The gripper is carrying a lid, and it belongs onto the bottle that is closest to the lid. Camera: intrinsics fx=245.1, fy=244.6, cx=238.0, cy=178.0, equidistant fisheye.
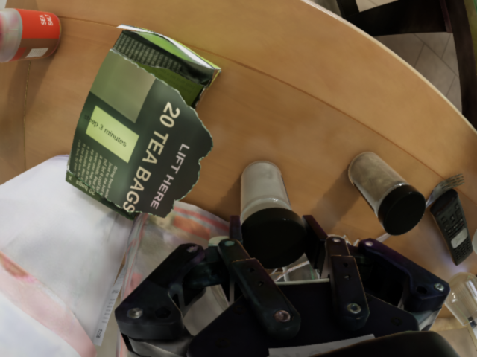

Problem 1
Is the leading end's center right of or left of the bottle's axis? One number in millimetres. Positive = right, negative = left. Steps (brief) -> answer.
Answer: Leading end at (272, 234), bottle at (267, 221)
Gap along the axis ≈ 28.3 mm
Pushed straight on, it lands at (268, 210)
Its miss has a component of 2.9 px right
Scale that way ≈ 1.28 px/mm
Offset = 2.9 / 1.28 = 2.3 mm
Answer: 2.3
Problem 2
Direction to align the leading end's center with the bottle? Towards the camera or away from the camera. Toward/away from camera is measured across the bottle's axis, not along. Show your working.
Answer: Leading end at (272, 234), bottle at (267, 221)
Gap along the axis ≈ 28.3 mm
Pushed straight on, it lands at (268, 210)
Its miss has a component of 10.7 px towards the camera
Scale that way ≈ 1.02 px/mm
Offset = 10.7 / 1.02 = 10.5 mm
Answer: Away
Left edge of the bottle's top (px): (240, 225)
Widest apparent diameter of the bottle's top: 53 px
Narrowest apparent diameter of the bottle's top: 42 px
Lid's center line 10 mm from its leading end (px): (274, 244)
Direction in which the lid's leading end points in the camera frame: [-0.01, -0.46, 0.89]
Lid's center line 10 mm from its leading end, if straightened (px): (273, 244)
